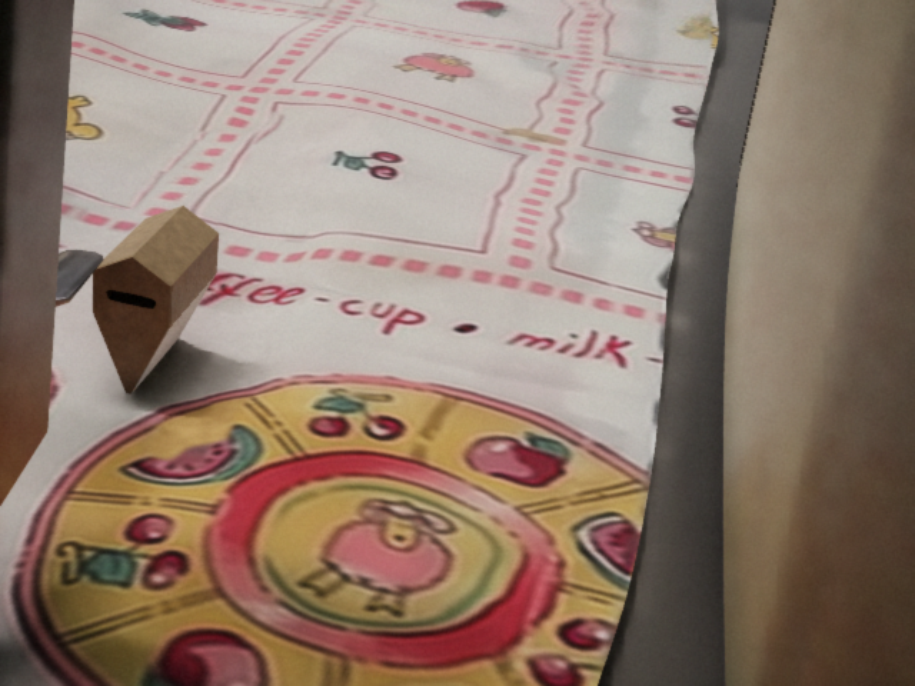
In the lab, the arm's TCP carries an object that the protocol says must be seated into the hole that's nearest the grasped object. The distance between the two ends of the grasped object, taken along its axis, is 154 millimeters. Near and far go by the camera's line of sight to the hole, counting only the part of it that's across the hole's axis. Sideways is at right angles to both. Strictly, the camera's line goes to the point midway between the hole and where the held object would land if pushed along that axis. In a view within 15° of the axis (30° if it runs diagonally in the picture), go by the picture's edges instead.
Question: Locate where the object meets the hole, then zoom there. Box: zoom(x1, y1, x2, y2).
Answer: zoom(0, 170, 200, 370)
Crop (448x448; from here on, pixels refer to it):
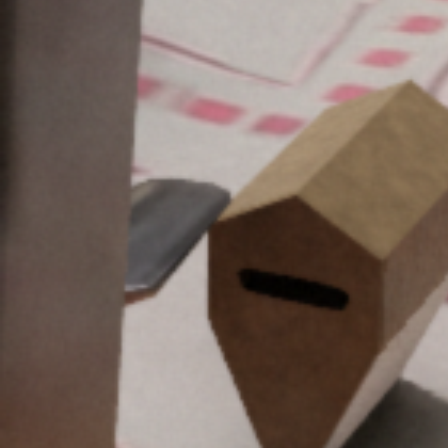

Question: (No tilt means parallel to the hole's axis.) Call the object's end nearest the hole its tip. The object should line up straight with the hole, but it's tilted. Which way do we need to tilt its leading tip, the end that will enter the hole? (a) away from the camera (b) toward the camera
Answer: b

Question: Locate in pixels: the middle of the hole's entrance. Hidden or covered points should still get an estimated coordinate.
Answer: [293, 289]

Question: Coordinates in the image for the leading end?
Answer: [192, 181]

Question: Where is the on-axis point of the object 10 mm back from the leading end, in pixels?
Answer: [151, 229]

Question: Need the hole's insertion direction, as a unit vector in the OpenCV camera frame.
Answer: [0.20, -0.44, 0.88]

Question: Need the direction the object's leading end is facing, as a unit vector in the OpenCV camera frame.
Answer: [0.06, -0.39, 0.92]

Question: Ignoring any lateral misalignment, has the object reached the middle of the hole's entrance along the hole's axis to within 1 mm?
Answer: yes

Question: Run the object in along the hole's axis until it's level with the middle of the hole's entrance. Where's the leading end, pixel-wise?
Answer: [198, 176]
